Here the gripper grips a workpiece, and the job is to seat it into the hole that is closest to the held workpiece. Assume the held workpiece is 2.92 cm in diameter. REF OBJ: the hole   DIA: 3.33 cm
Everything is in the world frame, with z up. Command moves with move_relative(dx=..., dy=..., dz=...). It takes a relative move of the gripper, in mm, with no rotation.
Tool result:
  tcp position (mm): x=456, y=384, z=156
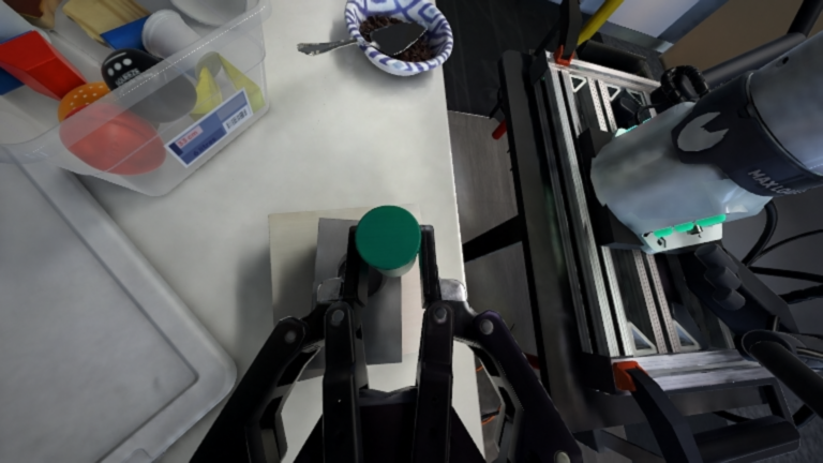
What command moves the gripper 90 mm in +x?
move_relative(dx=90, dy=0, dz=0)
